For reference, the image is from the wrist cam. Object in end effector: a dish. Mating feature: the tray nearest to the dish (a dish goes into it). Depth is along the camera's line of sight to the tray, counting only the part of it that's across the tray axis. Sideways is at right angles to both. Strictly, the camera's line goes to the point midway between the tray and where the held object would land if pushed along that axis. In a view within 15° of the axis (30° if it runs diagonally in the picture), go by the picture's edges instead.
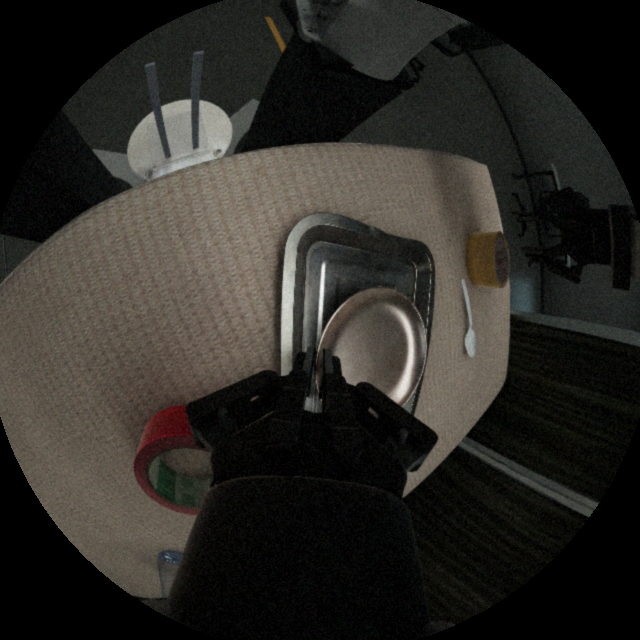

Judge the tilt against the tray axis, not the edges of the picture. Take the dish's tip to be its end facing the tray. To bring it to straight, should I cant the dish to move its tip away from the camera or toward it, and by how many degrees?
Tip toward the camera, 2°
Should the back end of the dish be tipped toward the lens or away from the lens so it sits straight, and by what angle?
Away from the lens, 2°
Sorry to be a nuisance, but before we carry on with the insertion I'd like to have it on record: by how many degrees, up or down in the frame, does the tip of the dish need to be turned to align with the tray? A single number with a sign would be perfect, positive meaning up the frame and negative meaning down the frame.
+4°
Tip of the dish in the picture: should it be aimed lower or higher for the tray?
higher
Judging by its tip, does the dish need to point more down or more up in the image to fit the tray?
up
